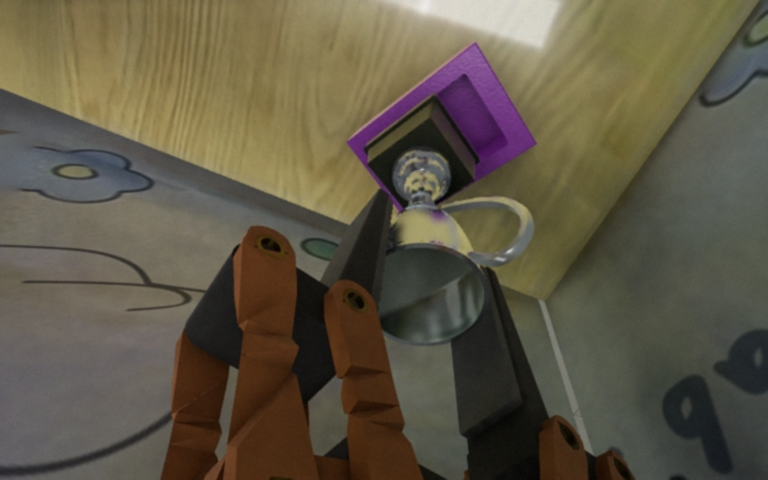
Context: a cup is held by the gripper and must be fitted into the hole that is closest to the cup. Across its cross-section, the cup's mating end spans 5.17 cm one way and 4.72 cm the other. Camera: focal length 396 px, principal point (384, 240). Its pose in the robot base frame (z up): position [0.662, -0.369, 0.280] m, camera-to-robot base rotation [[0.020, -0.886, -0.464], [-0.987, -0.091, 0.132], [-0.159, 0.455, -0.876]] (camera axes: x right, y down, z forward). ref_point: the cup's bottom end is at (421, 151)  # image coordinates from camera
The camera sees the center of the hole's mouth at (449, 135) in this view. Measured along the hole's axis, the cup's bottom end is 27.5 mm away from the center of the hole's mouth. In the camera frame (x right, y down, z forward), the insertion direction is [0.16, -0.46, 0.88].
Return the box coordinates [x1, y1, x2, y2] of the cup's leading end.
[364, 91, 479, 202]
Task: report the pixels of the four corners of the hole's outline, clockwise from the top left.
(390, 128), (465, 72), (509, 143), (435, 190)
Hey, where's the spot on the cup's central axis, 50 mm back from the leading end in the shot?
(420, 184)
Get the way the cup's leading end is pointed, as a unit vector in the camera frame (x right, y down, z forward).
[0.10, -0.52, 0.85]
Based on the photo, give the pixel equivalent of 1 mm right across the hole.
1.5
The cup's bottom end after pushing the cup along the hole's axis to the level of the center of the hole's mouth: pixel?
(424, 140)
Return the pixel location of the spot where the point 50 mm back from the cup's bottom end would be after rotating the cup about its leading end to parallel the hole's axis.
(413, 177)
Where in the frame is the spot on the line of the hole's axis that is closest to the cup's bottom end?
(448, 146)
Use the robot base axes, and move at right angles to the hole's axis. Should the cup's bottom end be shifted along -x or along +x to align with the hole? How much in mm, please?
+x, 3.9 mm
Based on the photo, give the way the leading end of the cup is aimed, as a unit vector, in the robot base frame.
[0.07, 0.07, -1.00]
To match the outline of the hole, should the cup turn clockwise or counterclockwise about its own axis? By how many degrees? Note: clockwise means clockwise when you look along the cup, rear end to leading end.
0°
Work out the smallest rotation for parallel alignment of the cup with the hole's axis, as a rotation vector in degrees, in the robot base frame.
[-4, 4, 0]
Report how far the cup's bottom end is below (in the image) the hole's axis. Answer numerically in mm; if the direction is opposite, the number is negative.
3.6
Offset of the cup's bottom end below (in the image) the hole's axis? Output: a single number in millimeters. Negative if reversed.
3.6
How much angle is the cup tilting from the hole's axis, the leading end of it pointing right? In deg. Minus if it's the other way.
-4
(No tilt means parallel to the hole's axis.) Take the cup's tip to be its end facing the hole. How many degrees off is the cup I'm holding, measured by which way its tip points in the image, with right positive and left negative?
-4°
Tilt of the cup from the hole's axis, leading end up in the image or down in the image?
up
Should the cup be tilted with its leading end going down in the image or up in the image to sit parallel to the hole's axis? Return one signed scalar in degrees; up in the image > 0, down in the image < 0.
-4
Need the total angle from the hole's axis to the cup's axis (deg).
5°
